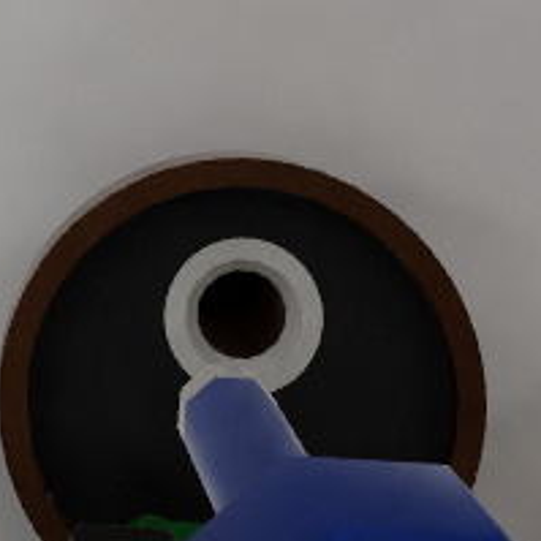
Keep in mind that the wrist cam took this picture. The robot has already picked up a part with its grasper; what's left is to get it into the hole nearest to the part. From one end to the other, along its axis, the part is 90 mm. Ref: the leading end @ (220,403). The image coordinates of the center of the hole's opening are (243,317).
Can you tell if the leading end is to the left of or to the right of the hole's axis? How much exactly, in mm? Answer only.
9.8 mm left

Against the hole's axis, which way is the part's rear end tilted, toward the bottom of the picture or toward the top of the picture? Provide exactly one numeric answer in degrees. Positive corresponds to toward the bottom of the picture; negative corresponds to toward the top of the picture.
6

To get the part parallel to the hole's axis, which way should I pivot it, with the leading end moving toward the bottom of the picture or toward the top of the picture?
Down

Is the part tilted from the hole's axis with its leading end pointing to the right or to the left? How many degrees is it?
4° left

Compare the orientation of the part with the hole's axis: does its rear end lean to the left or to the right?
Right

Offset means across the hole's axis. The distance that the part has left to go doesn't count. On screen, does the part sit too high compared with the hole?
Yes

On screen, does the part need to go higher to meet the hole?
No

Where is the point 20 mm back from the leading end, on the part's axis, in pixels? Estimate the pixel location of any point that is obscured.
(252,464)

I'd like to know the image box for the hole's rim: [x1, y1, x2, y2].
[189, 263, 297, 371]

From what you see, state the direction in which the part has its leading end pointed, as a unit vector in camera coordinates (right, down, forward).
[-0.03, -0.06, 1.00]

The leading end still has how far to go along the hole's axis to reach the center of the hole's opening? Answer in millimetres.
Can't tell exactly when looking along the axis: roughly 66 to 101 mm. A look from the side would help.

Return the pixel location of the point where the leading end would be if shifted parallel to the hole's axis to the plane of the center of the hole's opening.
(172,299)
